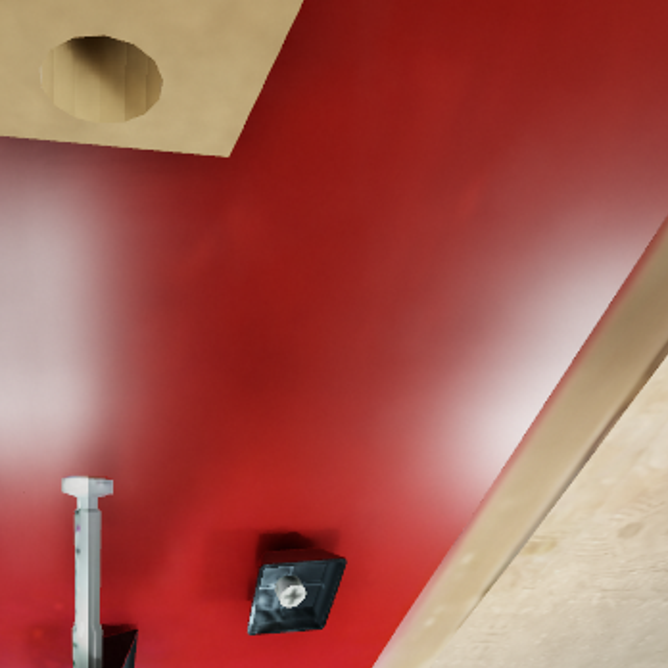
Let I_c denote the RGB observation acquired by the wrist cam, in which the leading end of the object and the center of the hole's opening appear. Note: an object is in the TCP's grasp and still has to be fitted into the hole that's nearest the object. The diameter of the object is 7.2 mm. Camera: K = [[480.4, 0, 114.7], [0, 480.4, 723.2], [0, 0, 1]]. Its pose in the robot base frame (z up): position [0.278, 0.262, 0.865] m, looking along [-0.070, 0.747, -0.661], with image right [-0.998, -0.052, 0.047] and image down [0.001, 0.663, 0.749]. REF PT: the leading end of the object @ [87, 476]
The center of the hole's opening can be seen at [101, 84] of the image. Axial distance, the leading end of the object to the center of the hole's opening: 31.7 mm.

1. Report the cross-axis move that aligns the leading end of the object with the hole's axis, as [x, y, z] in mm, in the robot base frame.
[-0.8, -3.1, 8.3]
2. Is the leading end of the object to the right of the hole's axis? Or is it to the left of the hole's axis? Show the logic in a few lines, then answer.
Leading end at [87, 476], hole at [101, 84]
Gap along the axis ≈ 31.7 mm
Pushed straight in, it lands at [91, 142]
Its miss has a component of 9.5 px to the left
Scale that way ≈ 10.18 px/mm
Offset = 9.5 / 10.18 = 0.9 mm
So: Left
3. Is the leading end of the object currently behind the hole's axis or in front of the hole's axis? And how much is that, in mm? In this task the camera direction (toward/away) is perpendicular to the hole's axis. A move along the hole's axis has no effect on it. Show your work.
Leading end at [87, 476], hole at [101, 84]
Gap along the axis ≈ 31.7 mm
Pushed straight in, it lands at [91, 142]
Its miss has a component of 58.6 px away from the viewer
Scale that way ≈ 6.62 px/mm
Offset = 58.6 / 6.62 = 8.9 mm
So: 8.9 mm behind
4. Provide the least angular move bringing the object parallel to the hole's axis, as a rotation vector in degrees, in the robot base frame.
[-3, 0, 0]
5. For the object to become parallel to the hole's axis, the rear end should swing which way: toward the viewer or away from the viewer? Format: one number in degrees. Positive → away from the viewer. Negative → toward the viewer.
3
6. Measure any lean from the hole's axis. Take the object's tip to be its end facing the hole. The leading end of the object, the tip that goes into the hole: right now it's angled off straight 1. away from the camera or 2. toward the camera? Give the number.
1
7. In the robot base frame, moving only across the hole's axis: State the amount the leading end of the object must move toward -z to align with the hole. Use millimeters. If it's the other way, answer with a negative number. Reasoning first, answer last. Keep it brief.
Move to the right ≈ 0.9 mm, along [-1.00, 0.00, 0.02]
Move away from the viewer ≈ -8.9 mm, along [-0.02, 0.35, -0.94]
z: 0.9 × 0.02 + -8.9 × -0.94 = 8.4 mm
So: -8.4
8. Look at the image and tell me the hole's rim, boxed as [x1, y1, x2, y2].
[40, 35, 162, 123]
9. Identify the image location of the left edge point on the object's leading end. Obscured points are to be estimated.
[61, 474]
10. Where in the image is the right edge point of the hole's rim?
[162, 89]
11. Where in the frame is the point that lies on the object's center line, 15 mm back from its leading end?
[86, 588]
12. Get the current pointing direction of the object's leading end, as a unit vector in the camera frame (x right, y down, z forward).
[0.04, -0.90, -0.42]
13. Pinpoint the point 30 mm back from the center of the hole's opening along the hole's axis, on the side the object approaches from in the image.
[95, 461]
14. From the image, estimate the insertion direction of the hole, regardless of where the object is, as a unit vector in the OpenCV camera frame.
[0.04, -0.88, -0.46]
